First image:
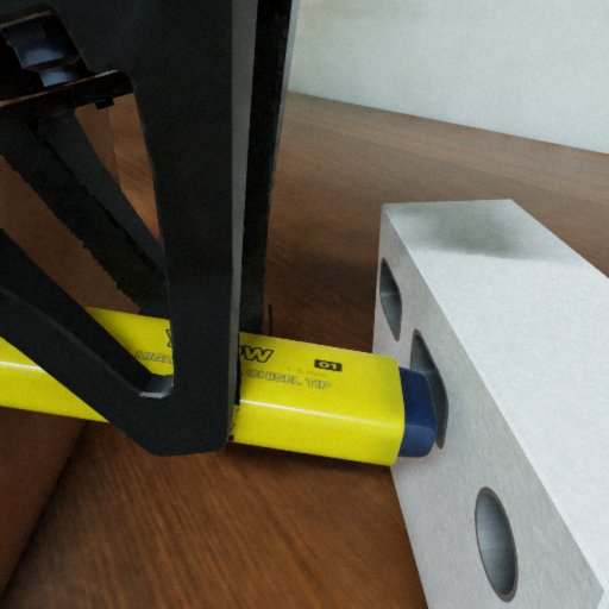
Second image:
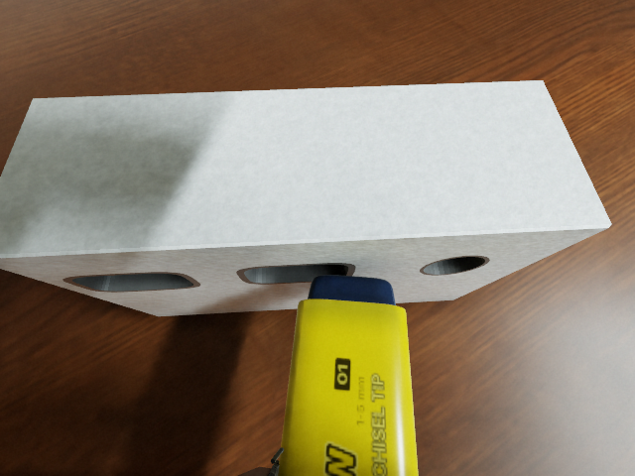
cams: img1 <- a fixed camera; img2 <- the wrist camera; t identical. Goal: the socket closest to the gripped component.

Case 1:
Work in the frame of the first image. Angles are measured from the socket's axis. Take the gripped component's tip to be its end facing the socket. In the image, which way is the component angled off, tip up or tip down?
Tip down
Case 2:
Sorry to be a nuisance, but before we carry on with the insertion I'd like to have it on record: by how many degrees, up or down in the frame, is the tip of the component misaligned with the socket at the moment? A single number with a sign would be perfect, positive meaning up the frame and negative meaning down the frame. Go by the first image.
-12°
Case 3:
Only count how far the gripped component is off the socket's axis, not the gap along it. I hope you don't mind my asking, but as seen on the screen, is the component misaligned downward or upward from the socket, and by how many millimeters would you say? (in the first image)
Downward, 6.1 mm
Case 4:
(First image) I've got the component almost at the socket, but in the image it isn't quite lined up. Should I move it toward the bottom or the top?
top
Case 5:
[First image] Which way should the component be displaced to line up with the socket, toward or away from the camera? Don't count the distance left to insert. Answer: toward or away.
away
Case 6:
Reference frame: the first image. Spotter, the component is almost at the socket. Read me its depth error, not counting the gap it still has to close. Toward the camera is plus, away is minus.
+11.9 mm
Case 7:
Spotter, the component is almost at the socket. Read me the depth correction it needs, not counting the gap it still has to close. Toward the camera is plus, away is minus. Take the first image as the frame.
-11.9 mm
